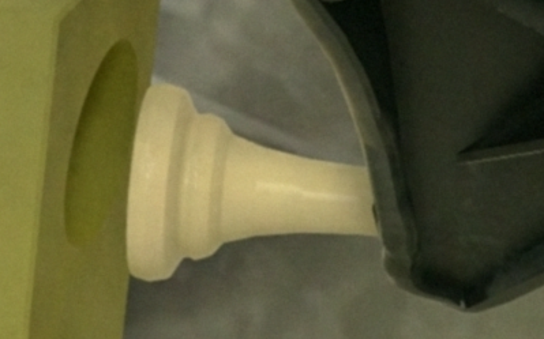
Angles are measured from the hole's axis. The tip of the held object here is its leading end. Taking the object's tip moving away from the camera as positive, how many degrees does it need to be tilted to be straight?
7.0°
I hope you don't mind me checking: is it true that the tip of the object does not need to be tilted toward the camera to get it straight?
Yes
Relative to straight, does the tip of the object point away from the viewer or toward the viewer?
toward
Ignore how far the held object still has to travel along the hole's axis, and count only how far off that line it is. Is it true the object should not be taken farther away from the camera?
No
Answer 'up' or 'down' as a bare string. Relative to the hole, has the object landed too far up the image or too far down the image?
down
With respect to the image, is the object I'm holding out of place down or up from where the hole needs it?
down
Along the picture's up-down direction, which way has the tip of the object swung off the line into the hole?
Downward
